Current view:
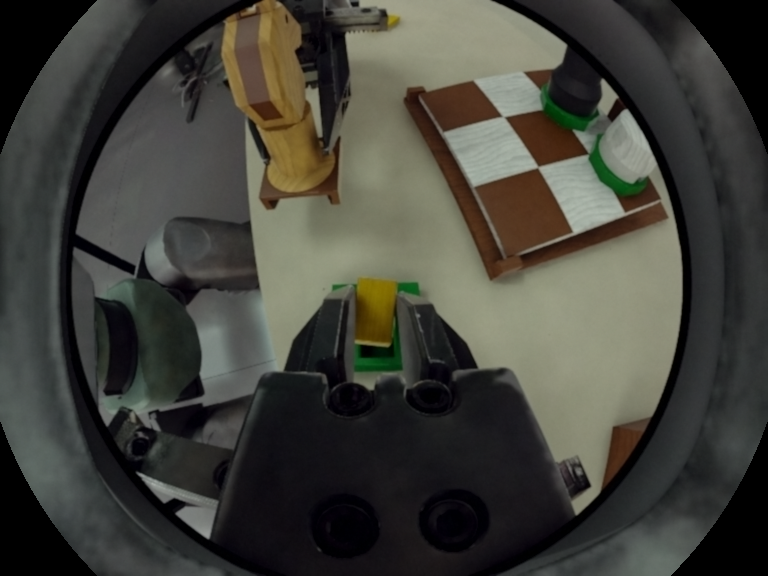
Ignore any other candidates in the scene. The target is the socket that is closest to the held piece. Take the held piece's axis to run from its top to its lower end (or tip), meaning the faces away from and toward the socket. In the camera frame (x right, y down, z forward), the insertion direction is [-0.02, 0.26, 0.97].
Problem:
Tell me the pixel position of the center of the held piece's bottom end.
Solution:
(374,315)

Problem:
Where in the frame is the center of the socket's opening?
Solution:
(376,328)

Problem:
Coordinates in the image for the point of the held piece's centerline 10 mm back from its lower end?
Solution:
(374,311)

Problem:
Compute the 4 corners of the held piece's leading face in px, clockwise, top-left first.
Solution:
(360,285), (395,289), (389,346), (353,343)

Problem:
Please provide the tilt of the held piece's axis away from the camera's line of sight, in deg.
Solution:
10°

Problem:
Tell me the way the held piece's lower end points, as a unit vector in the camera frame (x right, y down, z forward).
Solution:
[-0.03, 0.27, 0.96]

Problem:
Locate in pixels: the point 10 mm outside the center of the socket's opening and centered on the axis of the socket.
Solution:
(376,325)

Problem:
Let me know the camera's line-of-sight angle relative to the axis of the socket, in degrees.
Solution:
7°

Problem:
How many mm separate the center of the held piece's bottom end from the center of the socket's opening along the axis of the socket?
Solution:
Hard to tell from nearly end-on: probably 3 to 17 mm. A look from the side would help.

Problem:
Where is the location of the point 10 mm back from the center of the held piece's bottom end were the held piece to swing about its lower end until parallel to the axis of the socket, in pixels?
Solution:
(374,311)

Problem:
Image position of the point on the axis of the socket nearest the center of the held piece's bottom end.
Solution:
(376,326)

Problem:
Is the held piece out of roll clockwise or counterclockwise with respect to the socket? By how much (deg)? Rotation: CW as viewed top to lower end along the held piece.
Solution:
clockwise, 8°

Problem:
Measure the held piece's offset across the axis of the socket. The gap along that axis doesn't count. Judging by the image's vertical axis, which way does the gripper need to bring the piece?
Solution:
Down

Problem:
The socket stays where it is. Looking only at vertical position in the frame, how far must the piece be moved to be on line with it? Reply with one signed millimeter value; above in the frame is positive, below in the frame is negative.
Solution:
-4.6 mm

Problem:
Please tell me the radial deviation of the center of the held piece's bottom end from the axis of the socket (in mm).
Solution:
4.7 mm
